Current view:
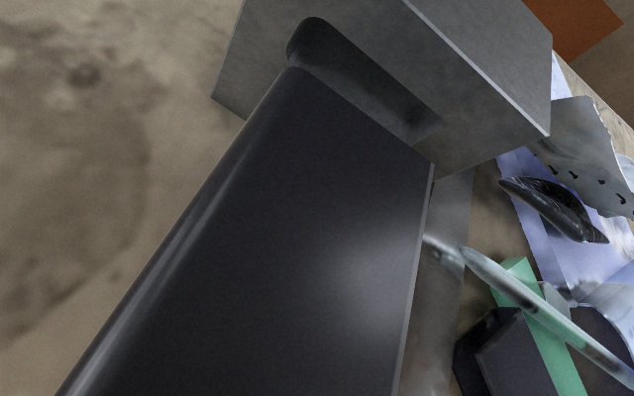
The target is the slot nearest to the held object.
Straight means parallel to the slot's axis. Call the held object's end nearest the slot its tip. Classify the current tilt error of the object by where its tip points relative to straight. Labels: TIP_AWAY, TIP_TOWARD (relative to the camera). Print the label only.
TIP_AWAY
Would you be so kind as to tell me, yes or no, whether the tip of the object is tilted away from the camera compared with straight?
Yes
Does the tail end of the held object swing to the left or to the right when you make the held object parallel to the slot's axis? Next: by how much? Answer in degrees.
Left, 1°
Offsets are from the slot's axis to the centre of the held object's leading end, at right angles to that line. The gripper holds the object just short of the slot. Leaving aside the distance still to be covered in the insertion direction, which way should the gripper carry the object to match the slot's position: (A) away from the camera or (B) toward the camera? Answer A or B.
B
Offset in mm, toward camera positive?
-3.6 mm
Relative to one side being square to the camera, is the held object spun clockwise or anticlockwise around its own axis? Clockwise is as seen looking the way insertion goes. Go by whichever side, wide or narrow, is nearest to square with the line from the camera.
Clockwise
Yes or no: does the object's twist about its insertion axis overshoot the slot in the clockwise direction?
No
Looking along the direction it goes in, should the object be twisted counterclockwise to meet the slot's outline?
No.
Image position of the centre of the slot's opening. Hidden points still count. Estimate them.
[363, 90]
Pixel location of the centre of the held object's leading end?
[347, 133]
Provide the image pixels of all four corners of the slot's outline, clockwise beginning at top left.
[309, 6], [449, 124], [402, 150], [279, 57]
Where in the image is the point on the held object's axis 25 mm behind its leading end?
[315, 213]
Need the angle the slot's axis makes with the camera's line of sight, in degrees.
43°
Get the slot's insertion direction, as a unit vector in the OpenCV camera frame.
[0.36, -0.82, 0.46]
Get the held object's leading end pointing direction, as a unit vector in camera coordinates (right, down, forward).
[0.32, -0.77, 0.56]
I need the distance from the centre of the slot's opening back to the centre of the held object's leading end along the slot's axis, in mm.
11.8 mm
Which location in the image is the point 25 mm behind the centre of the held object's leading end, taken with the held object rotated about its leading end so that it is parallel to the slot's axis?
[311, 218]
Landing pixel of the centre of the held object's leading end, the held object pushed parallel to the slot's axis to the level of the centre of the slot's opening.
[361, 101]
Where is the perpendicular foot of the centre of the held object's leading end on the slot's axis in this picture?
[349, 123]
